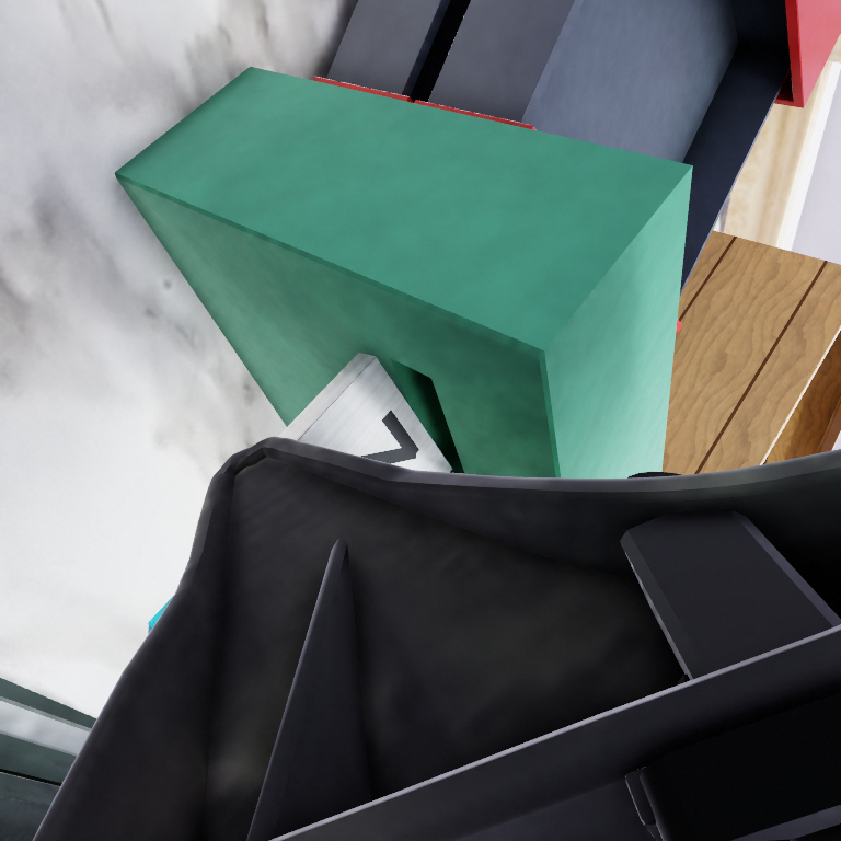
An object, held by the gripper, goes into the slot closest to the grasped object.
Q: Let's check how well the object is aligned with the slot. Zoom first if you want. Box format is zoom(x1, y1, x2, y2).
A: zoom(210, 240, 510, 540)
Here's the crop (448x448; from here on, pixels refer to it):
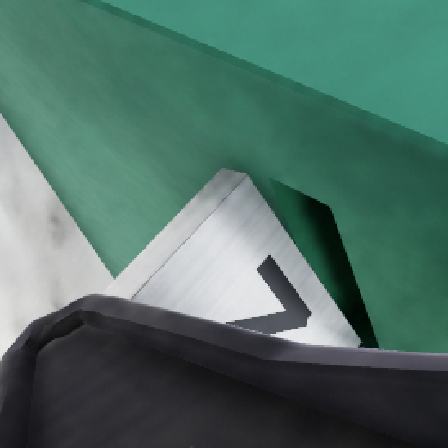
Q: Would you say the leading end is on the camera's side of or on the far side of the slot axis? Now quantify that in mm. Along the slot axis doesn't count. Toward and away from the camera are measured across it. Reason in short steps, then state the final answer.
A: Leading end at (296, 259), slot at (331, 278)
Gap along the axis ≈ 0.5 mm
Pushed straight in, it lands at (298, 256)
Its miss has a component of 5.0 px away from the camera
Scale that way ≈ 2.46 px/mm
Offset = 5.0 / 2.46 = 2.0 mm
Final answer: far side, 2.0 mm
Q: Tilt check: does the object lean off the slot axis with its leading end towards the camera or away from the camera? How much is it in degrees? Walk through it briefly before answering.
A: If it were straight, the object would be seen about 70° from end-on
It's seen about 70° from end-on
Its rear end leans 70 - 70 = 0°
Final answer: 0°
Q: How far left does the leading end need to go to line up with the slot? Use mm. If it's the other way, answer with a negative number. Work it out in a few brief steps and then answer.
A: Leading end at (296, 259), slot at (331, 278)
Gap along the axis ≈ 0.5 mm
Pushed straight in, it lands at (298, 256)
Its miss has a component of 39.3 px left
Scale that way ≈ 7.22 px/mm
Offset = 39.3 / 7.22 = 5.4 mm
Final answer: -5.4
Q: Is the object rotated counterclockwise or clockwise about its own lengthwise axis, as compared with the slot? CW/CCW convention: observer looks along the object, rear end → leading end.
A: counterclockwise
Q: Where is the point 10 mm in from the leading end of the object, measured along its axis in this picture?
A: (250, 311)
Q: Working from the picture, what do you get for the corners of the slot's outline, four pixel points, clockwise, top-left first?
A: (268, 176), (330, 206), (385, 363), (333, 333)
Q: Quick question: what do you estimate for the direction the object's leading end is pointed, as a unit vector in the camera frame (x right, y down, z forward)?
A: [0.62, -0.71, 0.34]
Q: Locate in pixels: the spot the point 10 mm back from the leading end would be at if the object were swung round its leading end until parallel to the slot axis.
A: (251, 311)
